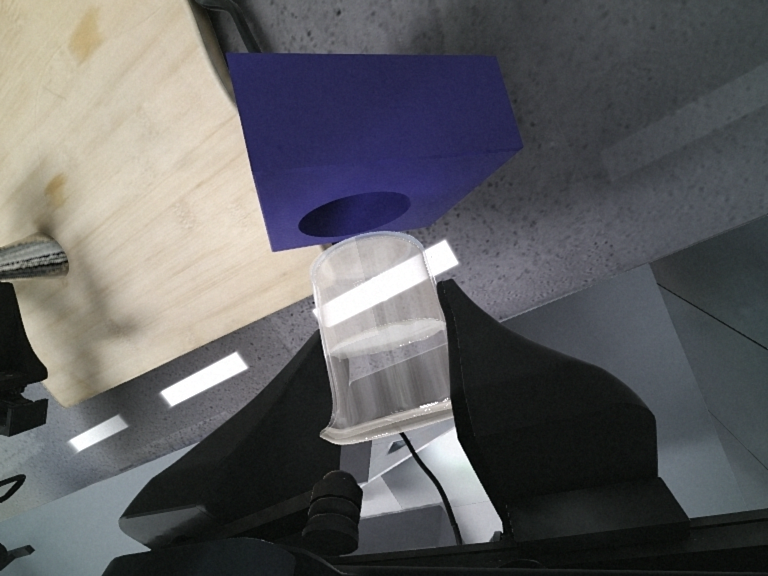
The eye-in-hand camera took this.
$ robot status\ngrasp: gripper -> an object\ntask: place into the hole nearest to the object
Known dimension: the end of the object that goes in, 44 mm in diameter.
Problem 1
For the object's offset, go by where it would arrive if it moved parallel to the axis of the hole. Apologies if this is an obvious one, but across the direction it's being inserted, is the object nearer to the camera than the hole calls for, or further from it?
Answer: nearer
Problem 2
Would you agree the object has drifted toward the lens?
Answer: Yes
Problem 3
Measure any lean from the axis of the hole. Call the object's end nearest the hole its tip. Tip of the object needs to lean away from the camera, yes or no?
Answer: No
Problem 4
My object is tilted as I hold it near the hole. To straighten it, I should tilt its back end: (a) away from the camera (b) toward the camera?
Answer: a
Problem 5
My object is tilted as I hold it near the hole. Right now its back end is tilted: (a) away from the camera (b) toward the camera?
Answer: b
